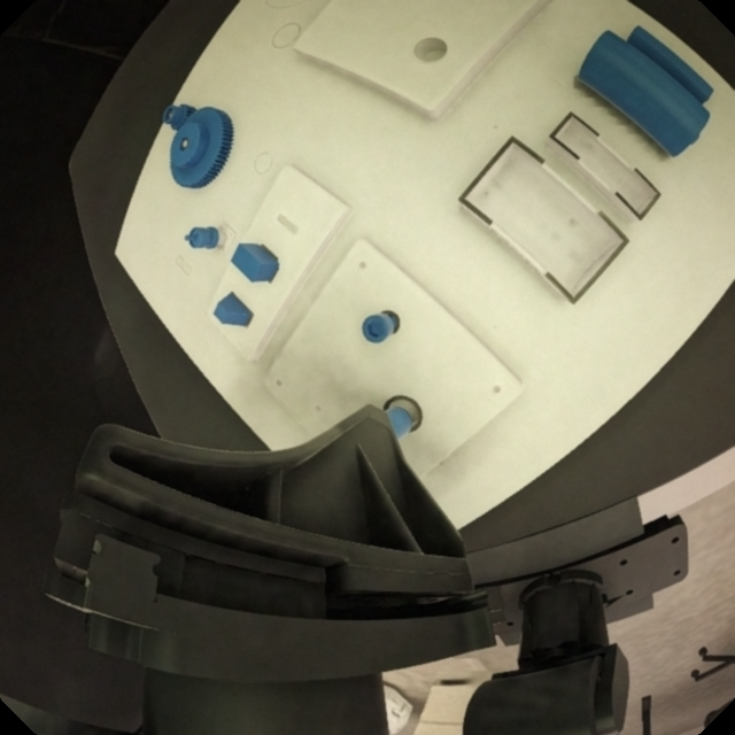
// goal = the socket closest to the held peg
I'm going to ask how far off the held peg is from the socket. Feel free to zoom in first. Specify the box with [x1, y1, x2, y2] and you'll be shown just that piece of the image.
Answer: [350, 350, 470, 470]
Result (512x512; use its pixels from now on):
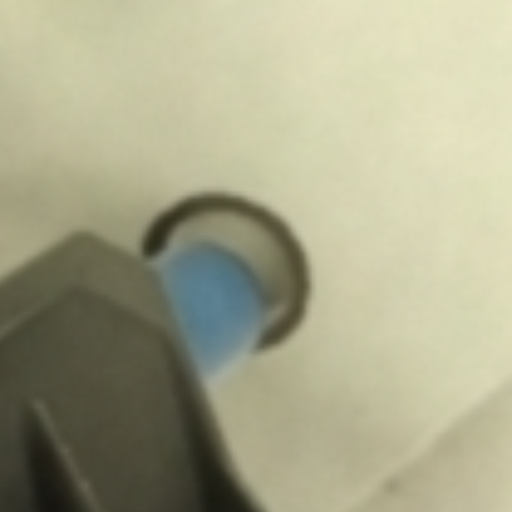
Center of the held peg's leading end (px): [205, 304]
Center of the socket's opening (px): [225, 275]
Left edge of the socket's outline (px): [160, 265]
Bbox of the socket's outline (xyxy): [160, 211, 292, 337]
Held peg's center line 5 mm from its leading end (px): [189, 315]
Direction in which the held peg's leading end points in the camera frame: [0.47, -0.13, 0.87]
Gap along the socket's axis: 5.3 mm
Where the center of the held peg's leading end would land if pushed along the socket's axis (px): [218, 287]
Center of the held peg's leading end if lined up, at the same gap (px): [212, 292]

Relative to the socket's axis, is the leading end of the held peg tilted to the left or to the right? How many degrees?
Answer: Right, 6°

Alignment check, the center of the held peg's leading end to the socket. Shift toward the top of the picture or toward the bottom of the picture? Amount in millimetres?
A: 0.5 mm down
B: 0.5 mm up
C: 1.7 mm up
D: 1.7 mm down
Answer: C

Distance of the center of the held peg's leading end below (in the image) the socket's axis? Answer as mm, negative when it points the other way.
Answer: +1.7

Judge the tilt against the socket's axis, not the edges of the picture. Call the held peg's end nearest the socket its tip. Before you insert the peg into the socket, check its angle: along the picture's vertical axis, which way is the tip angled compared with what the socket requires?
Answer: Down

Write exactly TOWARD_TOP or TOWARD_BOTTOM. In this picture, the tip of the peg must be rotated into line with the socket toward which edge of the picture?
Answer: TOWARD_TOP
